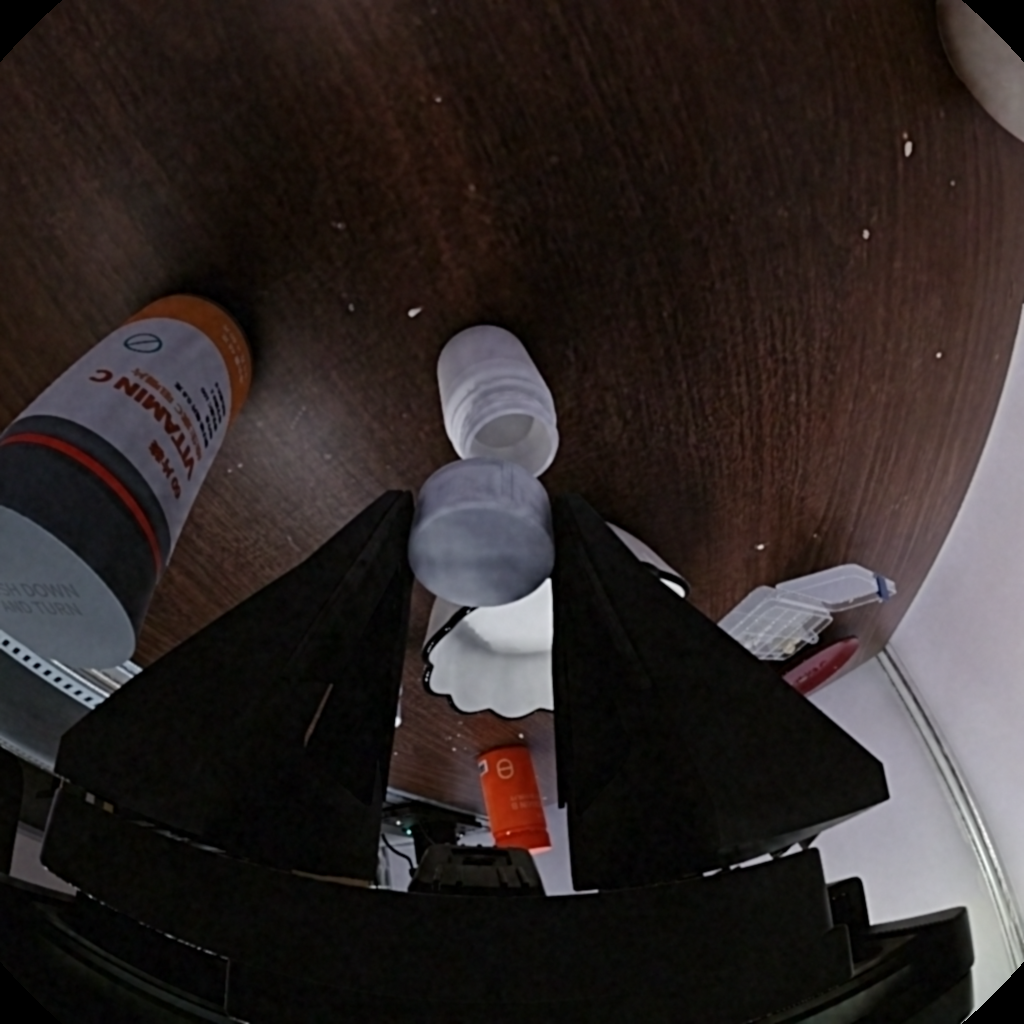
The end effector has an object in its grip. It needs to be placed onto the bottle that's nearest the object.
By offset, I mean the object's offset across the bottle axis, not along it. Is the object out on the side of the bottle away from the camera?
No

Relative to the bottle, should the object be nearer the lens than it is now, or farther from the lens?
Farther

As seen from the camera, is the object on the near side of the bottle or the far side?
near

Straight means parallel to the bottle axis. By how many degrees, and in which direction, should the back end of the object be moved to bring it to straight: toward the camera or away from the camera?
6°, away from the camera

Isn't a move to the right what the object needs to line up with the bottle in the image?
Yes

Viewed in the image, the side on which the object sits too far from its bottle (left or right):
Left

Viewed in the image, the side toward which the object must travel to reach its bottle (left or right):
Right

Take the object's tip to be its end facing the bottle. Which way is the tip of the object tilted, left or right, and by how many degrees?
Right, 9 degrees

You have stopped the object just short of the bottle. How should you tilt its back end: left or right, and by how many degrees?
Right, 9°

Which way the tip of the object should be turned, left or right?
It should be turned to the left.
